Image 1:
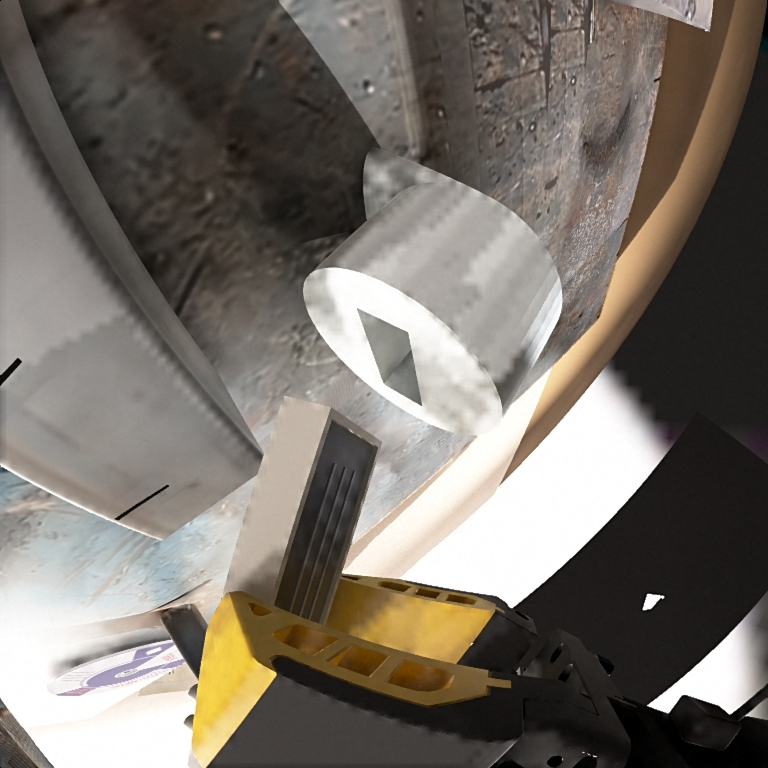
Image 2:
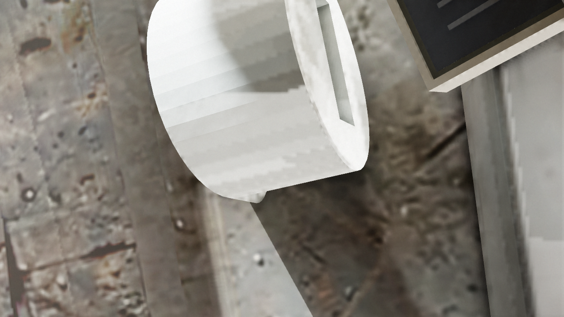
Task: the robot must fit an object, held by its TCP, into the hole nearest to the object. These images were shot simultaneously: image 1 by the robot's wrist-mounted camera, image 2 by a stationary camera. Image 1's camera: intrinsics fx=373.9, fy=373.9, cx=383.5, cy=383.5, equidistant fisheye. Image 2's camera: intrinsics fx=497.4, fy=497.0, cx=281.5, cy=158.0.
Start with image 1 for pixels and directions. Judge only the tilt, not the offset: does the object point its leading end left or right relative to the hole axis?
Left
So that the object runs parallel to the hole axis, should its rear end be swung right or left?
Left
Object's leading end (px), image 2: (410, 32)
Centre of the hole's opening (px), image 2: (333, 57)
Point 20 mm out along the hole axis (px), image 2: (396, 37)
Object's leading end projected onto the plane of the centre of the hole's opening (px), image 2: (335, 56)
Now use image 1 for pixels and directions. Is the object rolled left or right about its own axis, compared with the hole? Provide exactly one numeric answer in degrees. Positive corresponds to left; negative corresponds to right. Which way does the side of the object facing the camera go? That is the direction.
3
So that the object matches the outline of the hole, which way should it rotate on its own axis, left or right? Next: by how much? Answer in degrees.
3 deg right
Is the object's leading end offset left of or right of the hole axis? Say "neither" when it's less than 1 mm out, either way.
Left
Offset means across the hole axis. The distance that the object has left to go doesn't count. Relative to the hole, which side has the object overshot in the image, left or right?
Left
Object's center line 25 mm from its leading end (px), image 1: (313, 504)
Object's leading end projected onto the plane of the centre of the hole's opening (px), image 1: (387, 361)
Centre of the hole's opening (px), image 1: (393, 363)
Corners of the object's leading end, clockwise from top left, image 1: (284, 395), (331, 407), (382, 441), (345, 432)
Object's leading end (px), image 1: (339, 422)
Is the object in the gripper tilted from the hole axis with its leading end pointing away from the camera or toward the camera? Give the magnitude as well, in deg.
1 deg toward
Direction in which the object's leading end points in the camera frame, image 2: [-0.70, 0.39, 0.60]
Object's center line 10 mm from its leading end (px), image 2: (439, 13)
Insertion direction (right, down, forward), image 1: [0.59, -0.75, 0.30]
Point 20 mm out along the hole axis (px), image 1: (353, 414)
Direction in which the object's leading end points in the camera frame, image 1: [0.29, -0.92, 0.26]
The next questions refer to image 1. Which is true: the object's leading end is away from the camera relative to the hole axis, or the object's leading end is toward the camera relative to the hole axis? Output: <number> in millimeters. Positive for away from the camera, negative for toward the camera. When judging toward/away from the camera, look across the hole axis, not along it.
1.9
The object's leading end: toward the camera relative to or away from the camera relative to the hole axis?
Away
